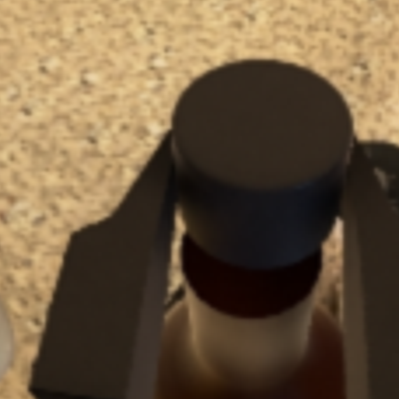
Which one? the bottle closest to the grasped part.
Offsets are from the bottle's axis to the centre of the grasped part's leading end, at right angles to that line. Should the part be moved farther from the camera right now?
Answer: No
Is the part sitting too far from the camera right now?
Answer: Yes
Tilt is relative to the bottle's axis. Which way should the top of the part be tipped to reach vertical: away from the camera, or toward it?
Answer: toward
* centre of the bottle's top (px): (251, 250)
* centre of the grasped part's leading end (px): (259, 200)
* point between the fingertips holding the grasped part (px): (262, 126)
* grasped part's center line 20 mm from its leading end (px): (262, 131)
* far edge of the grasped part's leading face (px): (260, 141)
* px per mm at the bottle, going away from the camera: 4.6
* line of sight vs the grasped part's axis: 36.4 deg
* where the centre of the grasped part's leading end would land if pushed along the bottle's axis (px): (258, 213)
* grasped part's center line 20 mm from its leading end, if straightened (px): (261, 145)
